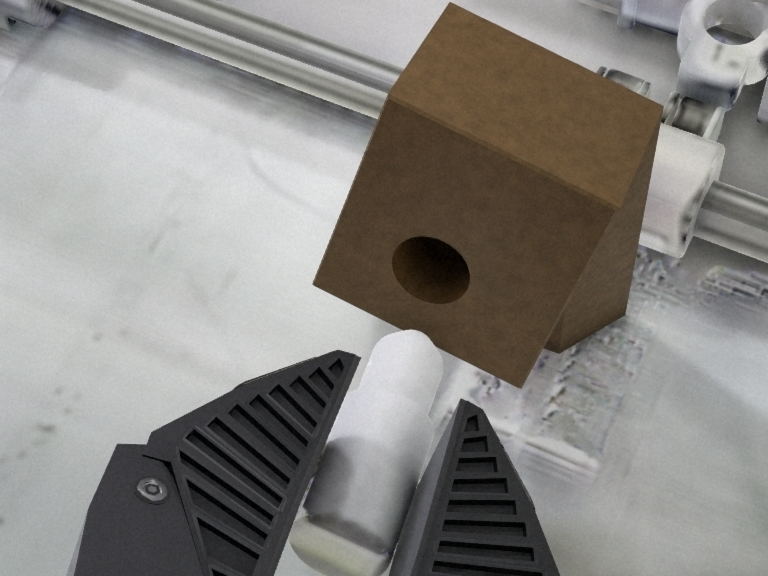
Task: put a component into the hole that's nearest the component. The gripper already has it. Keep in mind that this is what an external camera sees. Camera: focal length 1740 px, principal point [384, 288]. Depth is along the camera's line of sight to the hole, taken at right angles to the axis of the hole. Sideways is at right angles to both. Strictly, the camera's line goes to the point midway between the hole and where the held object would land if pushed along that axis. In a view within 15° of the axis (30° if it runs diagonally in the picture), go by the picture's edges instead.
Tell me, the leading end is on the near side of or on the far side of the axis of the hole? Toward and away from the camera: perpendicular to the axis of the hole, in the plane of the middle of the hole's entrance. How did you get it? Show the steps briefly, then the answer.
Leading end at [415, 340], hole at [430, 270]
Gap along the axis ≈ 14.7 mm
Pushed straight in, it lands at [439, 296]
Its miss has a component of 18.5 px to the far side
Scale that way ≈ 3.81 px/mm
Offset = 18.5 / 3.81 = 4.9 mm
Final answer: far side
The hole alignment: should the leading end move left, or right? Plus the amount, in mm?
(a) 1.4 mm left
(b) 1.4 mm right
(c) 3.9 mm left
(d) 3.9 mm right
c
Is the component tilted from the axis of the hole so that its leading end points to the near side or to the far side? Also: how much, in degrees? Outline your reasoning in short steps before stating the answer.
Leading end at [415, 340]
50 mm back along its center line: [340, 543]
If it were straight, that would be at [322, 515]
The difference has a component of 17.6 px to the far side
At about 3.8 px/mm, that's 17.6 / 3.8 = 4.6 mm
Its rear end leans asin(4.6 / 50) = 5° that way, so its leading end points to the near side
Final answer: 5° to the near side
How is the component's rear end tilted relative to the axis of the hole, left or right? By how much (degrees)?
6° right
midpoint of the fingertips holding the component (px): [384, 435]
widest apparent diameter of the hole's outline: 82 px
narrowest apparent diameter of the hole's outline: 62 px
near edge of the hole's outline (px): [445, 242]
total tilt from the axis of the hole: 8°
